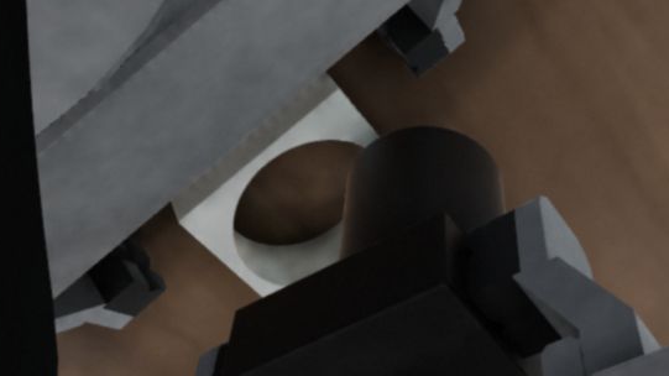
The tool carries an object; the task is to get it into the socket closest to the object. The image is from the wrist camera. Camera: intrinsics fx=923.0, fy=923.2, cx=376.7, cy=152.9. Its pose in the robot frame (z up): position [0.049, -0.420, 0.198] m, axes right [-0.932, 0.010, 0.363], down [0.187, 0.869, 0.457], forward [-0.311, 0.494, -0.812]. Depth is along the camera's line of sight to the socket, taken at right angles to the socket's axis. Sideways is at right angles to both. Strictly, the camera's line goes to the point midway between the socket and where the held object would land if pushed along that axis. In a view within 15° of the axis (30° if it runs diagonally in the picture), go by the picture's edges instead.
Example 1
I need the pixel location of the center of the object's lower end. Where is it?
(424, 188)
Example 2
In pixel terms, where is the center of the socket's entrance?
(317, 216)
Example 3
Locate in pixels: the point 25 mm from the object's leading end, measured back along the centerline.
(424, 263)
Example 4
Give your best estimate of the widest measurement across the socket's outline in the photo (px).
171
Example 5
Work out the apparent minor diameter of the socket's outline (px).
137
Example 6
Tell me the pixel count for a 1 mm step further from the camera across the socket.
3.3
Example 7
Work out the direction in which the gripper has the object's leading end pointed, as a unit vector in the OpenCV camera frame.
[0.04, -0.59, 0.80]
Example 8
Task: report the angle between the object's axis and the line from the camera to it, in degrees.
39
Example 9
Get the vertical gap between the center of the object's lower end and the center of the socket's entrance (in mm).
12.6
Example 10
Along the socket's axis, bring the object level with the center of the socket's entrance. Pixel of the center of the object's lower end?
(403, 163)
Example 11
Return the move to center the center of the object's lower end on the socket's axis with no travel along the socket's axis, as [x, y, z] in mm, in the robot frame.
[22.4, 9.9, 0.0]
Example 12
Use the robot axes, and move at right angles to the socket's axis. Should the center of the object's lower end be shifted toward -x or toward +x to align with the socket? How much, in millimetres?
22.4 mm +x
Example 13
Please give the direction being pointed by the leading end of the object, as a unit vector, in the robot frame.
[-0.40, -0.12, -0.91]
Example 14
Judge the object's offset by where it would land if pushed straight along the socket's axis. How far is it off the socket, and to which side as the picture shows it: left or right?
24.4 mm to the right
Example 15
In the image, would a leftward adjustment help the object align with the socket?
Yes
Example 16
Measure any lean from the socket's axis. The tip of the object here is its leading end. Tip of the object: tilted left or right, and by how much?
Right by 24°
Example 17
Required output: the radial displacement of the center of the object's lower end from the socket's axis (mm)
24.5
